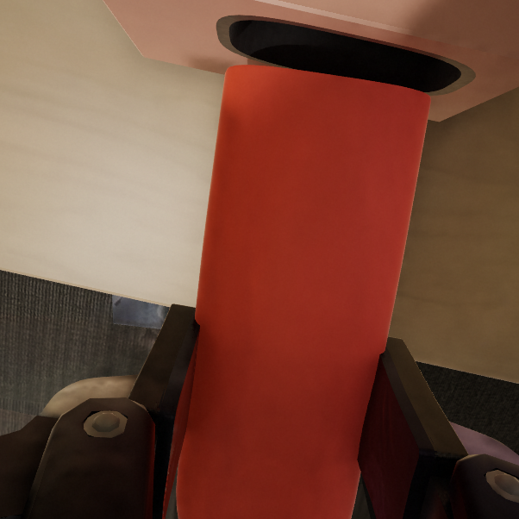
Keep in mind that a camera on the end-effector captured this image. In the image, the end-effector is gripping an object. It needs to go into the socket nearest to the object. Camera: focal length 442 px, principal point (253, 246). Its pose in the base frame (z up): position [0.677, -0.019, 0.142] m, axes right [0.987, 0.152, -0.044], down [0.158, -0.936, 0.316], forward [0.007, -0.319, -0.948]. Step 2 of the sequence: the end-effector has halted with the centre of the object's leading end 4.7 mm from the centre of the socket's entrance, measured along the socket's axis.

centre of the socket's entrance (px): (340, 60)
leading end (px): (325, 89)
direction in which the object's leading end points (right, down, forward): [0.14, -0.99, -0.09]
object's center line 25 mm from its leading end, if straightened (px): (298, 211)
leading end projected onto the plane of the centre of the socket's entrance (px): (330, 65)
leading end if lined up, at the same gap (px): (335, 84)
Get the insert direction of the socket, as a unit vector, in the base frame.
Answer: [0.05, 0.97, -0.23]
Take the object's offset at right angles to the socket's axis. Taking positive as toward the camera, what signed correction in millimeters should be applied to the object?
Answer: +3.9 mm
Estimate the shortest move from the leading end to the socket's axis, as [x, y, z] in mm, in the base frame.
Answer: [1.2, 0.9, 4.0]
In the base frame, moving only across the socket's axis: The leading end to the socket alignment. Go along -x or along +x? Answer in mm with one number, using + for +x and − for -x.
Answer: +1.2
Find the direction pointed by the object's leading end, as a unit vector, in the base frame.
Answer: [-0.02, 0.97, -0.23]
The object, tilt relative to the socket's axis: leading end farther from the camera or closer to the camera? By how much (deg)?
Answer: 1° closer
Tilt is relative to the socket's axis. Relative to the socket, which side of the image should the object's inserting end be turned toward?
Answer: Right
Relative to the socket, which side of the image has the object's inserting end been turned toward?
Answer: Left
